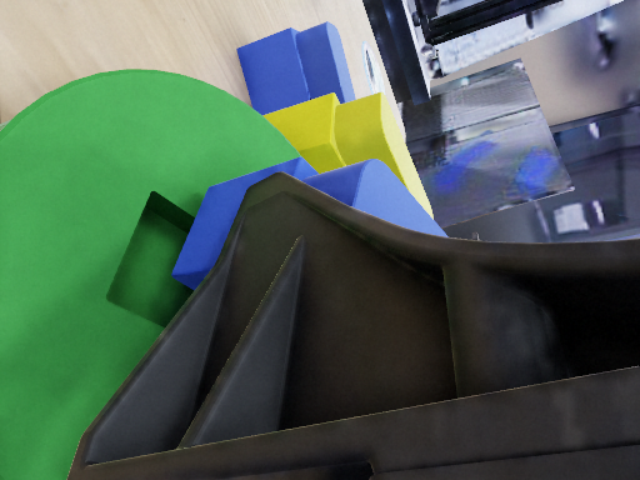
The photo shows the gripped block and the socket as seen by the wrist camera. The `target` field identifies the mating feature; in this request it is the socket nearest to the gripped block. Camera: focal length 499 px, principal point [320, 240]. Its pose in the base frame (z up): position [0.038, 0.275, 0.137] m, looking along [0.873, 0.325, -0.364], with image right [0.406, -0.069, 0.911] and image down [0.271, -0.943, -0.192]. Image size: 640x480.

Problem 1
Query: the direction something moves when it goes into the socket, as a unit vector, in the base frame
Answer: [0.29, 0.05, -0.96]

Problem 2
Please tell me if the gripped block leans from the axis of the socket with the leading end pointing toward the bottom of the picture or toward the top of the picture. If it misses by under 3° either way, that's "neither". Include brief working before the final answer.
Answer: Leading end at [263, 279]
10 mm back along its center line: [285, 276]
If it were straight, that would be at [285, 273]
The difference has a component of 2.3 px toward the bottom of the picture
At about 3.17 px/mm, that's 2.3 / 3.17 = 0.7 mm
Its back end leans asin(0.7 / 10) = 4° that way, so its leading end points toward the top of the picture
Answer: up

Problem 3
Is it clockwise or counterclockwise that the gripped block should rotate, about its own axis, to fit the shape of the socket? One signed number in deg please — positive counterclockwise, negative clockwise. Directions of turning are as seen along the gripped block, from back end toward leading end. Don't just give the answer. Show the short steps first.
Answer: Across its leading end, its midline runs from [249, 323] to [277, 238]
Matched to the socket, that would run from [250, 323] to [276, 238]
So it's rolled about 1° clockwise
Answer: +1

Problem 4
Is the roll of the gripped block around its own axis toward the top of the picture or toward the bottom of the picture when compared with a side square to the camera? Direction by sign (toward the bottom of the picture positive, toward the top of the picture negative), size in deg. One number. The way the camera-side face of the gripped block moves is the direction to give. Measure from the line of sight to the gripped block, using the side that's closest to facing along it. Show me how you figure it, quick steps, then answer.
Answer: Across its leading end, its midline runs from [249, 323] to [277, 238]
Square to the camera, that would run from [269, 326] to [258, 231]
So it's rolled about 33° toward the top of the picture
Answer: -33

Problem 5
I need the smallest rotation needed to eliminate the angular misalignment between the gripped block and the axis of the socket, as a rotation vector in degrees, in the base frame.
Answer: [-4, 0, -1]

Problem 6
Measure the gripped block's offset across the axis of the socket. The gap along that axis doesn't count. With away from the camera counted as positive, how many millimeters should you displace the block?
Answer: -16.1 mm

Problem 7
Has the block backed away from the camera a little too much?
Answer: Yes

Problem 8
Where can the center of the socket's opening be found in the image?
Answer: [222, 293]

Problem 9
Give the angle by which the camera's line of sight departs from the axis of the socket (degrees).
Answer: 40°

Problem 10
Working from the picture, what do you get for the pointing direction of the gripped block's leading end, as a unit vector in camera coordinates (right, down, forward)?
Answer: [-0.76, 0.14, 0.63]

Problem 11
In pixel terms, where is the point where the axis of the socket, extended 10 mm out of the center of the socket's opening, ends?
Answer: [244, 288]

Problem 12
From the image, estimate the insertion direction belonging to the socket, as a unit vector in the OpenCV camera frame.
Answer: [-0.76, 0.21, 0.61]

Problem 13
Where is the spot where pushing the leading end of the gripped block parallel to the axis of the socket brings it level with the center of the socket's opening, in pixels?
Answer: [258, 280]

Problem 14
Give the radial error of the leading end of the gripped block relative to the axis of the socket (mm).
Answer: 16.2 mm
